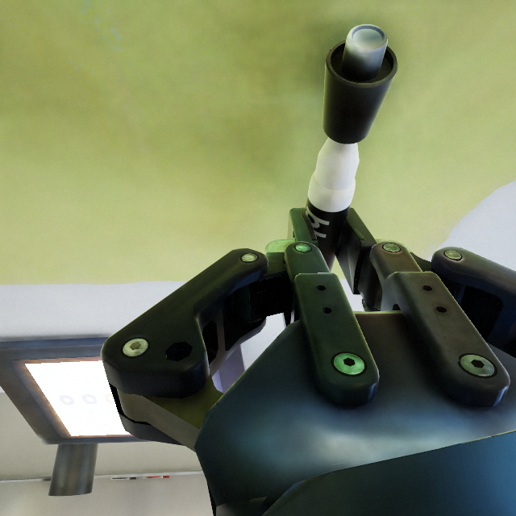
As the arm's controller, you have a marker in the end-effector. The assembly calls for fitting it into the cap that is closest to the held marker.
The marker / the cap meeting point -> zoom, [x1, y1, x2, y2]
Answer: [280, 90, 420, 230]
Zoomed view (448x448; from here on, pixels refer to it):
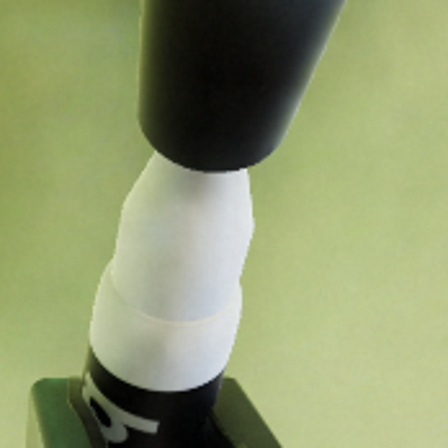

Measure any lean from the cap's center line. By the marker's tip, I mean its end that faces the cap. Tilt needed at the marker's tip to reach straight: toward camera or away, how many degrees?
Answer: Toward, 11°
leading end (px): [205, 141]
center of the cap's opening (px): [212, 113]
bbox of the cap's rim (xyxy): [138, 59, 286, 170]
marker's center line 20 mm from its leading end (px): [171, 286]
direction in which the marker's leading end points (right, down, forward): [0.01, -0.58, -0.82]
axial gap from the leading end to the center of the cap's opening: 4 mm
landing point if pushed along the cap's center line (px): [211, 114]
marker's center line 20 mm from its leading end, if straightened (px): [175, 262]
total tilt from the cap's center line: 11 deg
